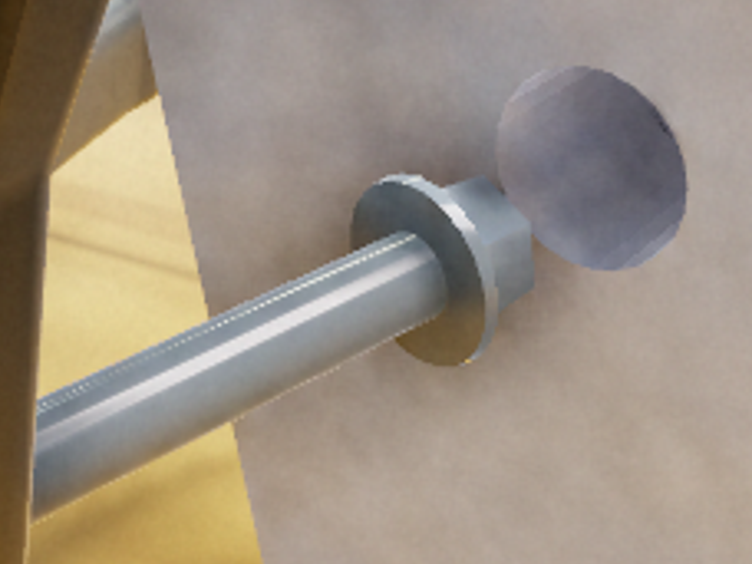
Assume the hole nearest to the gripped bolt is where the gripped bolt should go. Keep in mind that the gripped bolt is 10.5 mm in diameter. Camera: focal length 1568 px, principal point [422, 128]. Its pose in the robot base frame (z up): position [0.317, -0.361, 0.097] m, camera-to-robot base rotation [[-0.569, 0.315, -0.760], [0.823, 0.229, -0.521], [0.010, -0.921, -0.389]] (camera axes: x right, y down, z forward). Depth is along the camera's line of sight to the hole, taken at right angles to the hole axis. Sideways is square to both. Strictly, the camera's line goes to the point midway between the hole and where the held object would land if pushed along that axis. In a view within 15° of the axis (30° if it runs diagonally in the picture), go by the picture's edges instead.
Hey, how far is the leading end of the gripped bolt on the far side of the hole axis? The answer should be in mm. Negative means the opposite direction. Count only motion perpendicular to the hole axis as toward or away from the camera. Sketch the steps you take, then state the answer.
Leading end at [495, 235], hole at [588, 169]
Gap along the axis ≈ 3.2 mm
Pushed straight in, it lands at [526, 214]
Its miss has a component of 76.2 px farther from the camera
Scale that way ≈ 14.42 px/mm
Offset = 76.2 / 14.42 = 5.3 mm
Answer: 5.3

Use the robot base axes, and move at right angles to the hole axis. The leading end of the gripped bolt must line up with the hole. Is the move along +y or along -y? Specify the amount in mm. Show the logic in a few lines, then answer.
Move down in the image ≈ -0.1 mm, along [0.00, 0.70, -0.72]
Move farther from the camera ≈ -5.3 mm, along [0.00, -0.72, -0.70]
y: -0.1 × 0.7 + -5.3 × -0.72 = 3.7 mm
Answer: 3.7 mm +y

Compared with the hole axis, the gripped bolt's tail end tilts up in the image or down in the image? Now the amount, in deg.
7° up

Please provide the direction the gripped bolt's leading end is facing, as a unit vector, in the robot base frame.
[-0.98, 0.21, 0.04]

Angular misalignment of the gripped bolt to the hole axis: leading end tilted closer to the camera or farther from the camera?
Closer

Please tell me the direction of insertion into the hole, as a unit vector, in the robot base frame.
[-1.00, 0.00, 0.00]
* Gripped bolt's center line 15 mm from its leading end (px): [280, 341]
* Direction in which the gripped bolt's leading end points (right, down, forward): [0.73, -0.30, 0.62]
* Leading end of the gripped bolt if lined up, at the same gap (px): [558, 190]
